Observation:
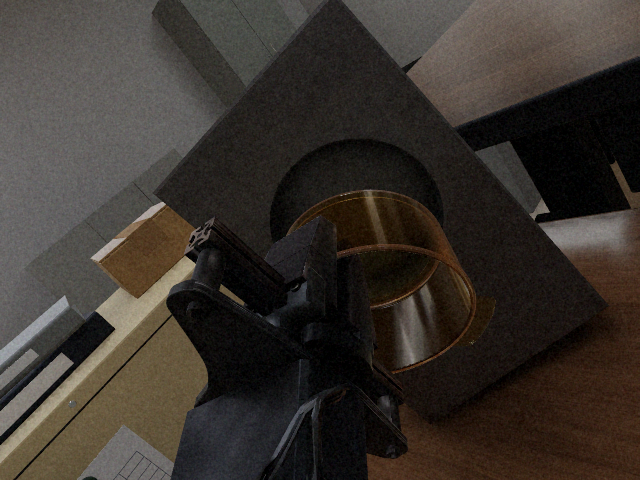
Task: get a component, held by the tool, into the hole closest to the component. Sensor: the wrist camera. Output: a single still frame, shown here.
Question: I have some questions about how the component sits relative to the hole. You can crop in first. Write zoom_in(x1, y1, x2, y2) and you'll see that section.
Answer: zoom_in(220, 100, 520, 400)
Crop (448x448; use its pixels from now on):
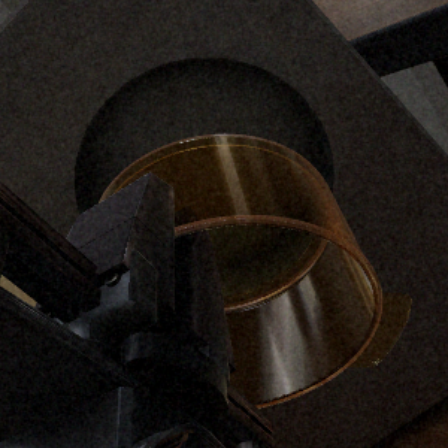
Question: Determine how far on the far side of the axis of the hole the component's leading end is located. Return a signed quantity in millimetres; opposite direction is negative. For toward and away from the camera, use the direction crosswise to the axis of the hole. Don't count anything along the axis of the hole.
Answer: 10.4
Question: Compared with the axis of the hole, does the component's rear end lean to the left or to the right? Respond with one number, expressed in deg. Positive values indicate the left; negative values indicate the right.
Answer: -1
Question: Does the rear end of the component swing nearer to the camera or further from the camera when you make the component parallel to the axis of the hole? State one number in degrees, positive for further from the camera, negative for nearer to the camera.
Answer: -18
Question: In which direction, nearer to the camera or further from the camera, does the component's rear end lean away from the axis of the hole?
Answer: further
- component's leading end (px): (212, 231)
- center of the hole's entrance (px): (203, 186)
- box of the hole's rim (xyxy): [74, 57, 333, 297]
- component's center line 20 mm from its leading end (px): (220, 277)
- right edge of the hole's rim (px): (333, 167)
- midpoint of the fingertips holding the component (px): (143, 211)
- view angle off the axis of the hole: 23°
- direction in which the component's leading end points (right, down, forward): [-0.05, -0.66, 0.75]
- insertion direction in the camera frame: [0.02, -0.41, 0.91]
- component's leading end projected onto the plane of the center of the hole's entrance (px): (209, 214)
